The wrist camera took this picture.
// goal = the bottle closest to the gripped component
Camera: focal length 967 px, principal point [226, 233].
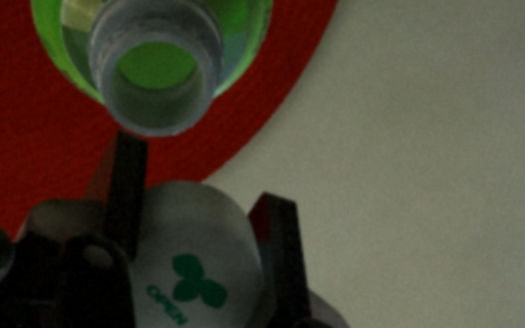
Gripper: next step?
Tilt the gripped component's rear end 3° away from the viewer, pivoting on its leading end. Move the gripped component 2.0 mm to the left and 18.3 mm toward the viewer. Then guide it straight on.
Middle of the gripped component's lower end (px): [179, 245]
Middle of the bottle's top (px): [157, 85]
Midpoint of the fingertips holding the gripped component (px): [185, 200]
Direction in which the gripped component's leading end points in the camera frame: [-0.10, -0.48, 0.87]
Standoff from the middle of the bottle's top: 37.5 mm
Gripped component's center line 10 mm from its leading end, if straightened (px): [181, 274]
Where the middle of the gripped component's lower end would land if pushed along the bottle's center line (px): [172, 158]
